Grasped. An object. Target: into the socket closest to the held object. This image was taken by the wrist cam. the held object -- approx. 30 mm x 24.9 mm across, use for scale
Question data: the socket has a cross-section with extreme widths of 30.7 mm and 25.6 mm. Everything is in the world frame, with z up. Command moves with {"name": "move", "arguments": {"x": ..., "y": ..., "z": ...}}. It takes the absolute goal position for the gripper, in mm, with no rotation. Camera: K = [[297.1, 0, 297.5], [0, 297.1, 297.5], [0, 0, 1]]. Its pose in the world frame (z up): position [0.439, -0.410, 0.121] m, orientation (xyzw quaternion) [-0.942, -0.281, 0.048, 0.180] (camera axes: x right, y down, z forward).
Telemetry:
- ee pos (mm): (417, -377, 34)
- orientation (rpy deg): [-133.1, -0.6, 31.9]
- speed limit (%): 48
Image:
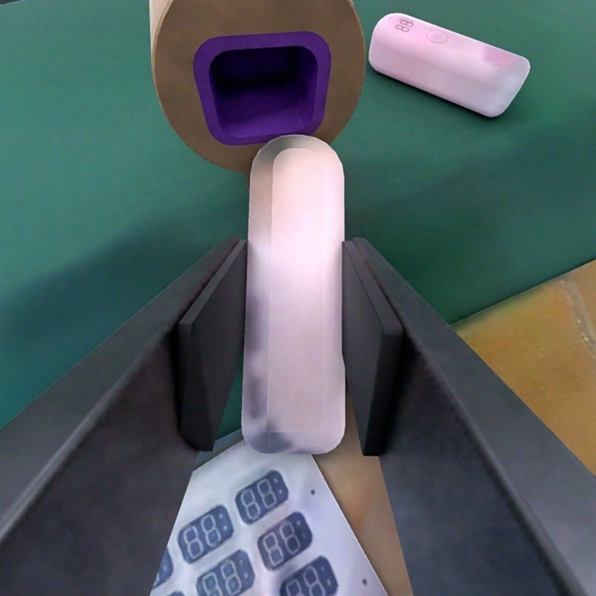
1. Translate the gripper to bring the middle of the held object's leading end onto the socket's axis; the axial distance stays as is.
{"name": "move", "arguments": {"x": 411, "y": -383, "z": 50}}
